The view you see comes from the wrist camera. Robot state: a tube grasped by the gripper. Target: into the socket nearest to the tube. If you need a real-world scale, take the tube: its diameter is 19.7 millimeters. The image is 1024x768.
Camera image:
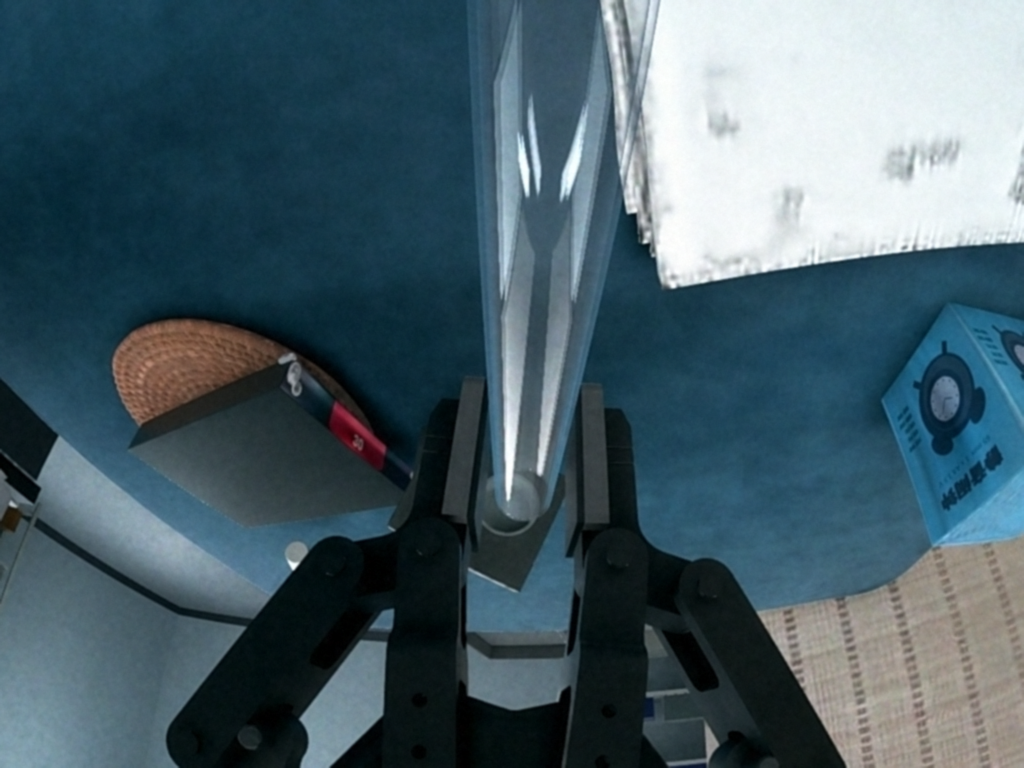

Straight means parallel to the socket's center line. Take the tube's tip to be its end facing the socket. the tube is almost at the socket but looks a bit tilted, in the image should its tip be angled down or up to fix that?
its tip should be angled up.
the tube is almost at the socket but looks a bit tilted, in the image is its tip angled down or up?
its tip is angled down.
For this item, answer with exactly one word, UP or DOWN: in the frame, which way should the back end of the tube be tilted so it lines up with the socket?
DOWN
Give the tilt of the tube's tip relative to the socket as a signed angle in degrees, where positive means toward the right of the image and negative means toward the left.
+3°
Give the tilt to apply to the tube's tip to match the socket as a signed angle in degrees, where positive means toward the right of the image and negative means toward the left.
-3°
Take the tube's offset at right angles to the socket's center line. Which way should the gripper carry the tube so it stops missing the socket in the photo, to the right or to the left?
It should carry it to the left.
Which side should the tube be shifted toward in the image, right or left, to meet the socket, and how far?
Left, 5.3 mm
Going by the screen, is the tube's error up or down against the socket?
The error is up on the screen.
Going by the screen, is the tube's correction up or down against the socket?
The correction is down on the screen.
